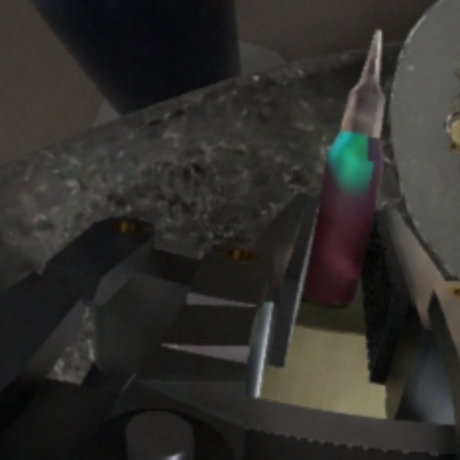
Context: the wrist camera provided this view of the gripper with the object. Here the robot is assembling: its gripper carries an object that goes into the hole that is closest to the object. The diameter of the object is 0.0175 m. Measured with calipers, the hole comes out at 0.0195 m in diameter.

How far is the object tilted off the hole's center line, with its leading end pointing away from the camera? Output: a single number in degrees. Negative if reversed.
5.4

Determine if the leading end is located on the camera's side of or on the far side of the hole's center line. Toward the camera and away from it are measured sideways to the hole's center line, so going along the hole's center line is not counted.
camera's side

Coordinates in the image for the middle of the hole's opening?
[320, 300]

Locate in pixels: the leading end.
[328, 295]

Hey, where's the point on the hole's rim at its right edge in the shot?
[349, 305]

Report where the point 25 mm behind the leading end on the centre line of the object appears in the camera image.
[344, 218]

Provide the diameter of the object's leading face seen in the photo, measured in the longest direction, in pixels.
55

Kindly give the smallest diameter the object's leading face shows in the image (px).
17

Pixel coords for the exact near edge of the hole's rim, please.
[319, 307]

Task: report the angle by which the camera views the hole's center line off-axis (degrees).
76.4

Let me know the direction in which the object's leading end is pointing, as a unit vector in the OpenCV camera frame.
[-0.18, 0.98, 0.03]

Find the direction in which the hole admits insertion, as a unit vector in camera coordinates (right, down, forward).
[-0.18, 0.98, -0.07]

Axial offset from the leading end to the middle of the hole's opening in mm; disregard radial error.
4.7 mm

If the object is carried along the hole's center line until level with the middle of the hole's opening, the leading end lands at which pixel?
[326, 309]
